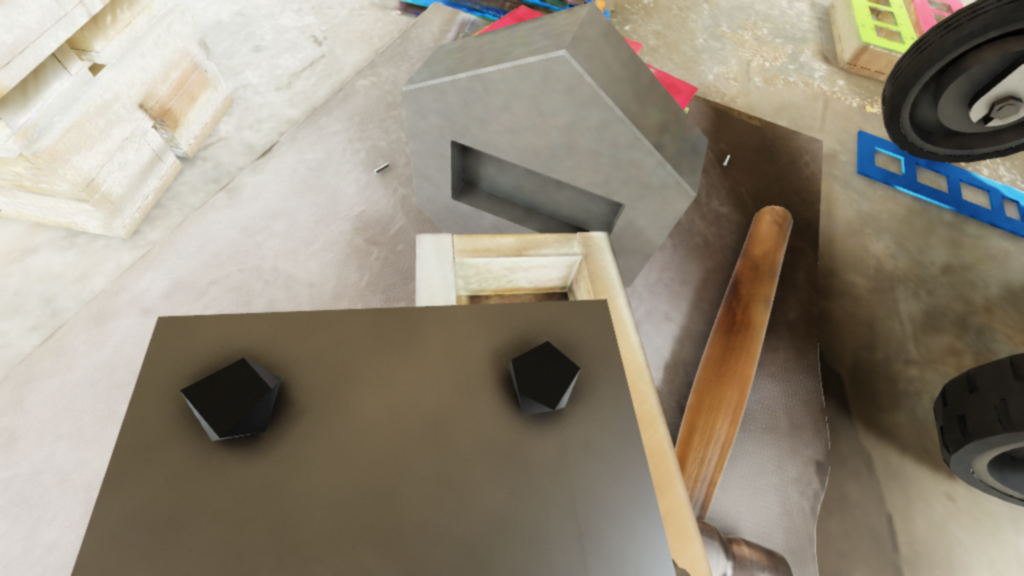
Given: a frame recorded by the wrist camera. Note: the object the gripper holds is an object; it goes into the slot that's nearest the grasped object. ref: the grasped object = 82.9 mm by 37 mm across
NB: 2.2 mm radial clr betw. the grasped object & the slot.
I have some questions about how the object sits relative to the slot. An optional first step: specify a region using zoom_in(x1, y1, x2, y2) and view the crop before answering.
zoom_in(300, 20, 690, 410)
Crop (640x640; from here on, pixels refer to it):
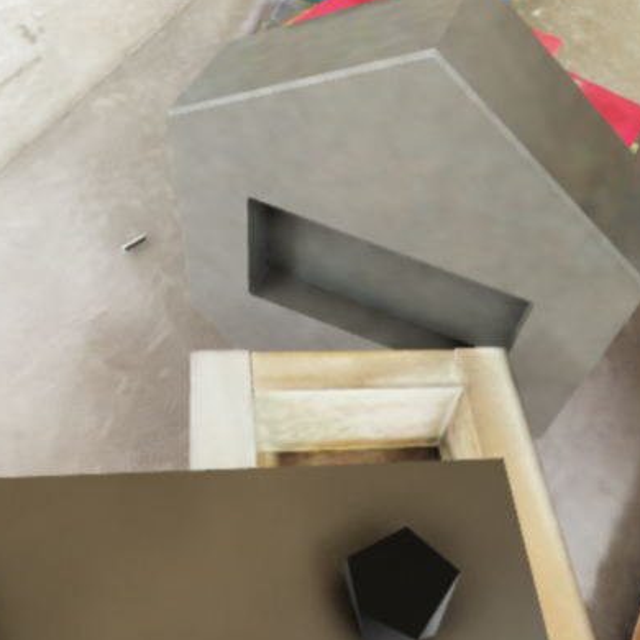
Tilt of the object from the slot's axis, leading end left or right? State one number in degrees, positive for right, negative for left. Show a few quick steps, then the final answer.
Leading end at (346, 389)
20 mm back along its center line: (354, 450)
If it were straight, that would be at (318, 446)
The difference has a component of 34.1 px right
At about 3.77 px/mm, that's 34.1 / 3.77 = 9.0 mm
Its rear end leans asin(9.0 / 20) = 27° that way, so its leading end points left
Final answer: -27
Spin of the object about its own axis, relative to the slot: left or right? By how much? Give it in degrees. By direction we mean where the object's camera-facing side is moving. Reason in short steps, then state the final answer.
Across its leading end, its midline runs from (194, 392) to (487, 387)
Matched to the slot, that would run from (194, 393) to (487, 386)
So it's rolled about 0°
Final answer: 0°
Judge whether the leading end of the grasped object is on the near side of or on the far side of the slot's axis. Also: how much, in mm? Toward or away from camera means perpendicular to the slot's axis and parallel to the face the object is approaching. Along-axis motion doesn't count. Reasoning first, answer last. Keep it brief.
Leading end at (346, 389), slot at (377, 298)
Gap along the axis ≈ 36.4 mm
Pushed straight in, it lands at (389, 300)
Its miss has a component of 3.2 px to the near side
Scale that way ≈ 2.2 px/mm
Offset = 3.2 / 2.2 = 1.5 mm
Final answer: near side, 1.5 mm
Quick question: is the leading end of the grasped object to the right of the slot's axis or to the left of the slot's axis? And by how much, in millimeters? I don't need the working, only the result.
right, 3.6 mm
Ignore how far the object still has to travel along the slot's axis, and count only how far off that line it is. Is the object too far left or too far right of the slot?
right
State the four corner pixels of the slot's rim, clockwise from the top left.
(247, 196), (535, 303), (490, 387), (248, 293)
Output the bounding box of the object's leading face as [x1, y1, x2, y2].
[189, 345, 507, 430]
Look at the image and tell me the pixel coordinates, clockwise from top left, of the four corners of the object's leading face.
(189, 348), (507, 345), (469, 422), (198, 430)
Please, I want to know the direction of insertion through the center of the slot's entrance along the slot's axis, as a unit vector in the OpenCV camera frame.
[0.36, -0.79, 0.50]
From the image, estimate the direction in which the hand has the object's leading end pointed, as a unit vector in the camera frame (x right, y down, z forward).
[-0.12, -0.85, 0.52]
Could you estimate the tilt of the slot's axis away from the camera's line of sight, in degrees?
49°
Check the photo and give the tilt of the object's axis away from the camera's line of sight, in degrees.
54°
